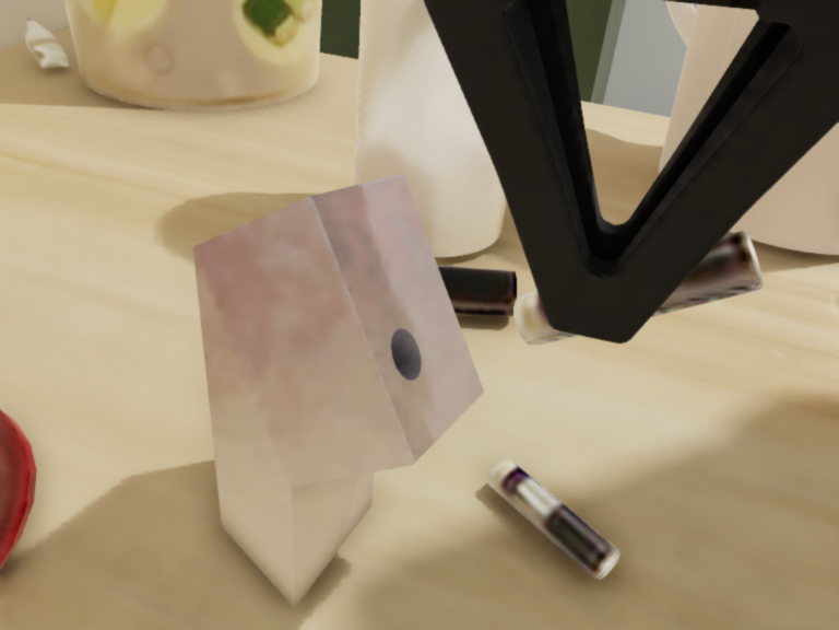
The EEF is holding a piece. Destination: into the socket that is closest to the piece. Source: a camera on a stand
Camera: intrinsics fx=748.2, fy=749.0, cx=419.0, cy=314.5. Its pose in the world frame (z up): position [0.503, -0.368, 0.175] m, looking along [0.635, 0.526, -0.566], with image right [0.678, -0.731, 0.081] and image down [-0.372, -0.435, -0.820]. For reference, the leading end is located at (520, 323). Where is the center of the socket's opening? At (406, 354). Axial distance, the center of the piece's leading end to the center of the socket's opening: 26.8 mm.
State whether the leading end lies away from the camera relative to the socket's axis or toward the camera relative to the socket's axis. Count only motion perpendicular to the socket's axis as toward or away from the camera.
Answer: Away

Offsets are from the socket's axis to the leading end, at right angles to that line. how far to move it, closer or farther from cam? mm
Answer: closer, 1 mm

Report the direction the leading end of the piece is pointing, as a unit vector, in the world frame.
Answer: [-0.34, 0.76, -0.55]

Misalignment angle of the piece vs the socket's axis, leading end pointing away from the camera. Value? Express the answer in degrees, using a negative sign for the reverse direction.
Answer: 0

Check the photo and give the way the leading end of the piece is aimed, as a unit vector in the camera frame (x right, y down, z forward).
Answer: [-0.83, 0.25, 0.49]

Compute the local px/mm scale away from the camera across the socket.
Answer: 2.4

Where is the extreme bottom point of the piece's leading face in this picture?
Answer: (527, 348)

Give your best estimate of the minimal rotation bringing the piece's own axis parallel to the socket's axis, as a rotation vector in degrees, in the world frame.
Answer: [0, 0, 0]

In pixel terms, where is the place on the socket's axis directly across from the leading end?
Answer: (518, 323)

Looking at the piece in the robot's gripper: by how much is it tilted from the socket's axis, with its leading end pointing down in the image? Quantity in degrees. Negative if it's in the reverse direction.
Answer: 0

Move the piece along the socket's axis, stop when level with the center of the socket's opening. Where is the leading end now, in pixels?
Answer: (408, 353)

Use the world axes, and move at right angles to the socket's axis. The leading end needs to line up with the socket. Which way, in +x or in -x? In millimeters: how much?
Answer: 1 mm -x

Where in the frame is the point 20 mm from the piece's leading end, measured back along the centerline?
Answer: (617, 296)
